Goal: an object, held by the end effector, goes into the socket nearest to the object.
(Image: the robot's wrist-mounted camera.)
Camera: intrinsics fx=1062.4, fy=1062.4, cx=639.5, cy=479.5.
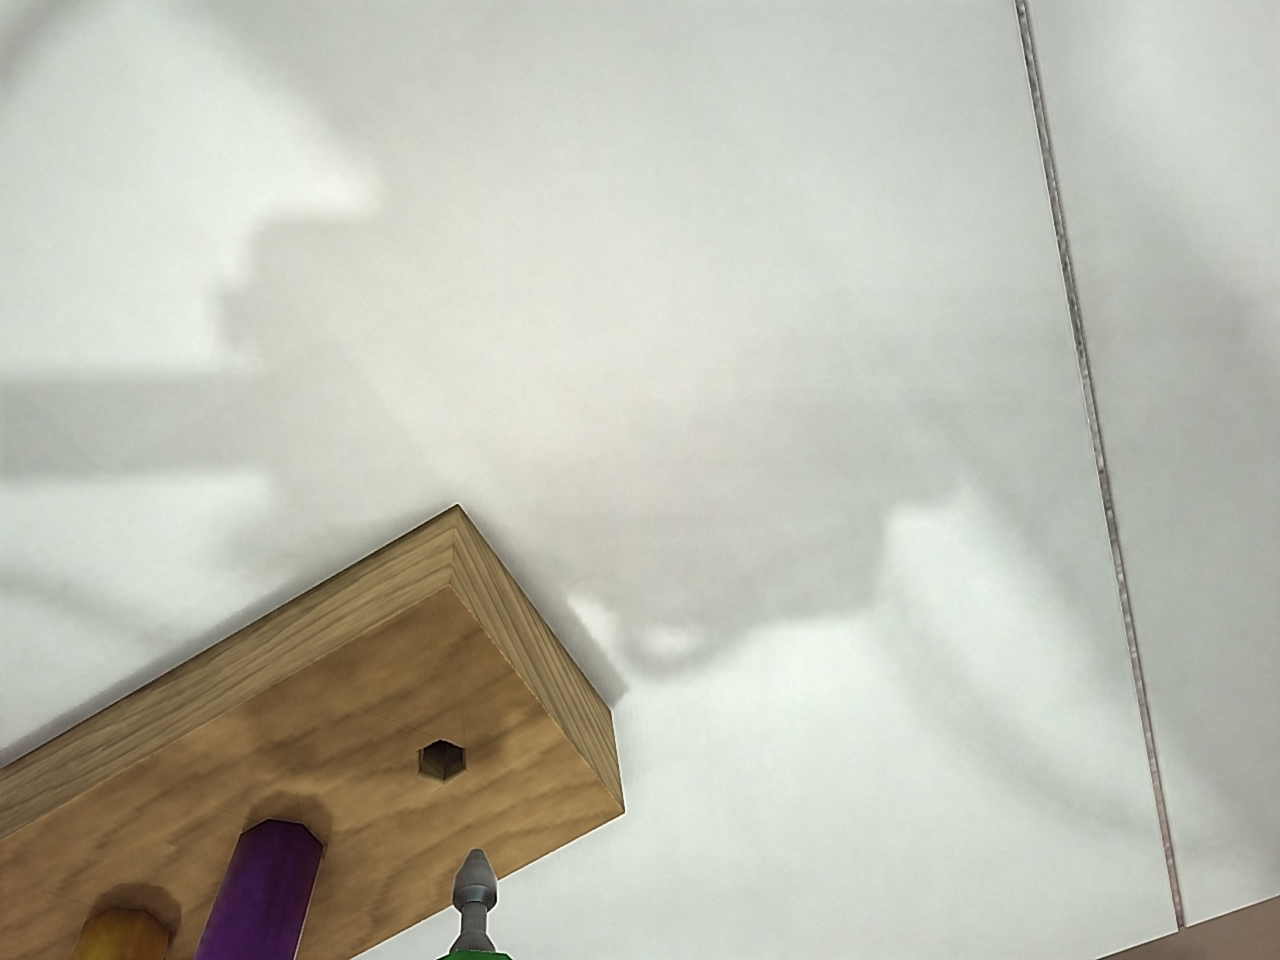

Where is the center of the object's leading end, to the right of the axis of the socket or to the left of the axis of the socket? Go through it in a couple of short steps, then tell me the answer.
Leading end at (476, 852), socket at (441, 761)
Gap along the axis ≈ 26.1 mm
Pushed straight in, it lands at (482, 709)
Its miss has a component of 37.6 px to the right
Scale that way ≈ 7.65 px/mm
Offset = 37.6 / 7.65 = 4.9 mm
Answer: right

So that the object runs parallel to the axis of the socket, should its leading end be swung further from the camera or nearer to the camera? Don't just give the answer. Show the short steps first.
Leading end at (476, 852)
10 mm back along its center line: (473, 931)
If it were straight, that would be at (473, 924)
The difference has a component of 8.2 px further from the camera
At about 7.51 px/mm, that's 8.2 / 7.51 = 1.1 mm
Its back end leans asin(1.1 / 10) = 6° that way, so its leading end points nearer to the camera
Answer: further

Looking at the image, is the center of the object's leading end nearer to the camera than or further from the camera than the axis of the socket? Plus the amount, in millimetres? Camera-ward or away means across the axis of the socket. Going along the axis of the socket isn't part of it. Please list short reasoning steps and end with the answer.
Leading end at (476, 852), socket at (441, 761)
Gap along the axis ≈ 26.1 mm
Pushed straight in, it lands at (482, 709)
Its miss has a component of 54.0 px nearer to the camera
Scale that way ≈ 6.22 px/mm
Offset = 54.0 / 6.22 = 8.7 mm
Answer: 8.7 mm nearer

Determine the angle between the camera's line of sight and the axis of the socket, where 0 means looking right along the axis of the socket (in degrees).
38

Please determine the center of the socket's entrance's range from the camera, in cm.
14.9 cm

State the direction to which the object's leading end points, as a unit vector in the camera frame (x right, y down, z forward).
[-0.10, -0.50, 0.86]

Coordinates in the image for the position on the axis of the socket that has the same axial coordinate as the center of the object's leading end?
(427, 912)
